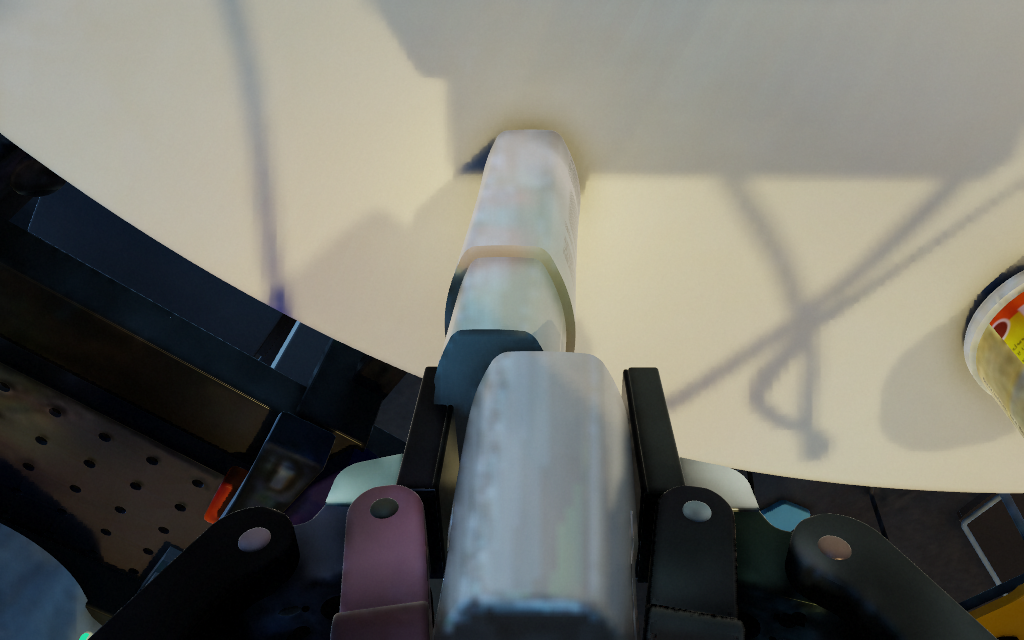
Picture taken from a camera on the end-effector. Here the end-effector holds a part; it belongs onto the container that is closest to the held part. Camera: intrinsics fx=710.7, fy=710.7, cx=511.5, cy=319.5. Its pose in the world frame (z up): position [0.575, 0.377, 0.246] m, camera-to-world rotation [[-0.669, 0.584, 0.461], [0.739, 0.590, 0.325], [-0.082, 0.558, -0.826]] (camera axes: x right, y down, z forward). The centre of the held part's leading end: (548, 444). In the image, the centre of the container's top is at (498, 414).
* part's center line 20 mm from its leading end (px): (542, 540)
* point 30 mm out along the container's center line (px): (479, 543)
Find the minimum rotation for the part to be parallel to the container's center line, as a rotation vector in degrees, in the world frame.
[4, -4, 0]
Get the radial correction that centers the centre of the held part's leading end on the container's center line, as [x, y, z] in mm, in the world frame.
[6.9, -7.1, 0.0]
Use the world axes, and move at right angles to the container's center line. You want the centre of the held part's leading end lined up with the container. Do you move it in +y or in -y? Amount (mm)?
7.1 mm -y
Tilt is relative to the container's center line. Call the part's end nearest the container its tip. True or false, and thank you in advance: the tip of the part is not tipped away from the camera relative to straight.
True
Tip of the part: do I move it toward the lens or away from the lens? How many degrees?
Away from the lens, 6°
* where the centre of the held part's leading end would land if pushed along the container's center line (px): (549, 416)
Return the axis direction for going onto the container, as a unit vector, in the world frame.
[0.00, 0.00, -1.00]
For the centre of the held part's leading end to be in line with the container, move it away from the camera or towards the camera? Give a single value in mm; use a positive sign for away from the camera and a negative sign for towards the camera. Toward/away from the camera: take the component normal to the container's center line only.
1.0
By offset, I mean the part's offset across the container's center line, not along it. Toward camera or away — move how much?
1.0 mm away from the camera.
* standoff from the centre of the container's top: 7.5 mm
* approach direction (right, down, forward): [0.08, -0.56, 0.83]
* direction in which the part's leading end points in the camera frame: [0.08, -0.64, 0.77]
